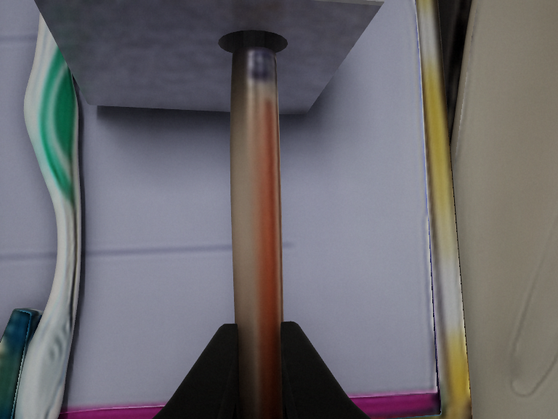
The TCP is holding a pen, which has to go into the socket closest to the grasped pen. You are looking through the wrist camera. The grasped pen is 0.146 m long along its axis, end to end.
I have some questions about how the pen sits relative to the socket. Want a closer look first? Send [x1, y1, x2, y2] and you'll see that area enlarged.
[110, 0, 370, 260]
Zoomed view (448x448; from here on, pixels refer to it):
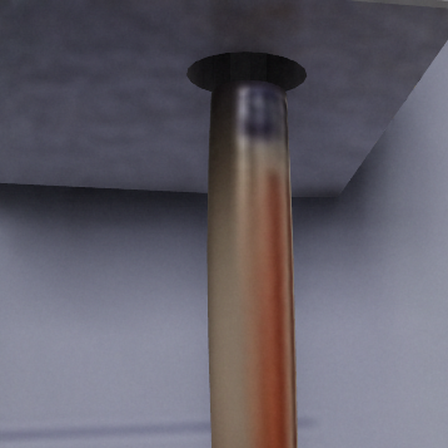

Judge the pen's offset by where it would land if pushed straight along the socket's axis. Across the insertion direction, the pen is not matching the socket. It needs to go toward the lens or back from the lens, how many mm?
Back from the lens, 1.9 mm.

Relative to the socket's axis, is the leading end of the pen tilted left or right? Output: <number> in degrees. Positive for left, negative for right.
1.4

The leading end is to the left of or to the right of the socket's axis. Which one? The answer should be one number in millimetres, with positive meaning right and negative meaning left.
0.3
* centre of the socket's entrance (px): [246, 75]
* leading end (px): [248, 94]
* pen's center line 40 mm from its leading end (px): [255, 418]
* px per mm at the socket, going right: 8.0
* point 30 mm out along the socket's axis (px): [245, 311]
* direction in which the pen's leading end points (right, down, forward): [-0.02, -0.99, 0.15]
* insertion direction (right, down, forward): [0.00, -0.99, 0.13]
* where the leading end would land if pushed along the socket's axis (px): [248, 69]
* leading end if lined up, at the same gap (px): [246, 99]
